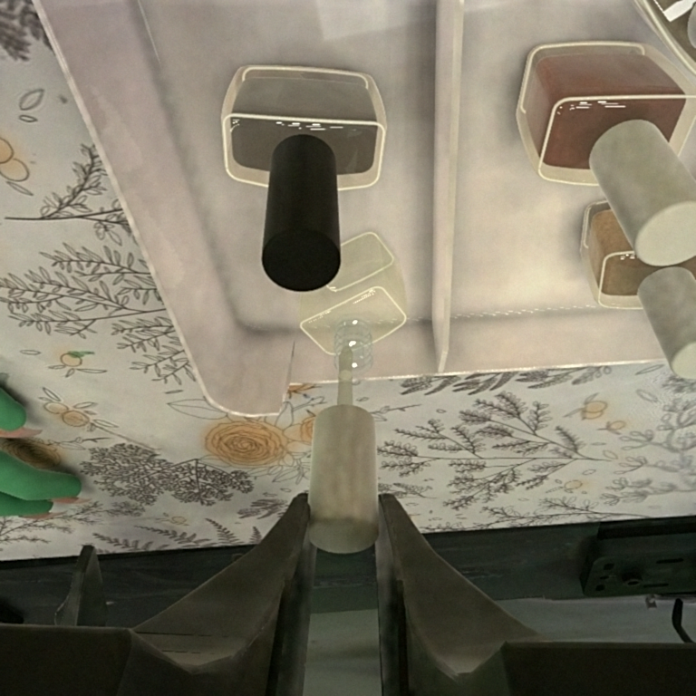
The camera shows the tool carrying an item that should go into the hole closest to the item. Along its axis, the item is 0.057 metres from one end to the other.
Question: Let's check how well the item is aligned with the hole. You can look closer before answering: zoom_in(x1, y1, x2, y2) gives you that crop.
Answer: zoom_in(270, 300, 420, 450)
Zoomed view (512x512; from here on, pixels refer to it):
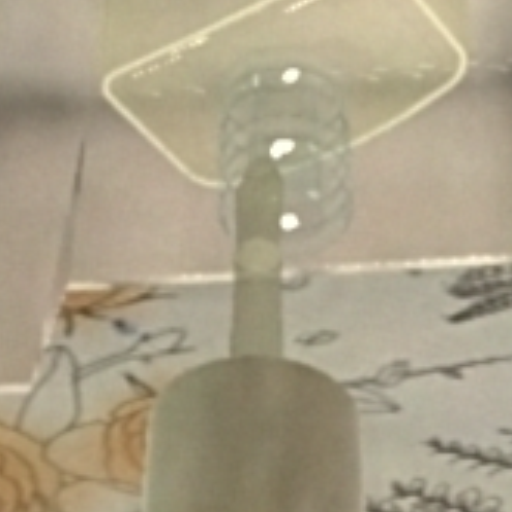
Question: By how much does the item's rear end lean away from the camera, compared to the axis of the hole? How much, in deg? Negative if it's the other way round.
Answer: -4
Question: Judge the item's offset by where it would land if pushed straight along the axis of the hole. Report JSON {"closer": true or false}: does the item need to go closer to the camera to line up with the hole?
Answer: {"closer": false}
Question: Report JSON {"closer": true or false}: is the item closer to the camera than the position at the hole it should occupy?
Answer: {"closer": true}
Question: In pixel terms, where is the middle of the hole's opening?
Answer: (286, 220)
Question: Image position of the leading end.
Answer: (259, 167)
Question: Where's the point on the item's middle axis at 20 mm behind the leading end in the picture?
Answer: (256, 351)
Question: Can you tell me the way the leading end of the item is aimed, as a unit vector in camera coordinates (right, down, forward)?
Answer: [0.01, -0.69, 0.73]
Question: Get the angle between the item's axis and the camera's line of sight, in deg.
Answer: 44
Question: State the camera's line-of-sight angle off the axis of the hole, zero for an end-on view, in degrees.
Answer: 49
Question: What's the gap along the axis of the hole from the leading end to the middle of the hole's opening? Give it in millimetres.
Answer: 0.5 mm
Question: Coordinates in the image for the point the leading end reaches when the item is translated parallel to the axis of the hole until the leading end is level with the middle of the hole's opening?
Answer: (259, 162)
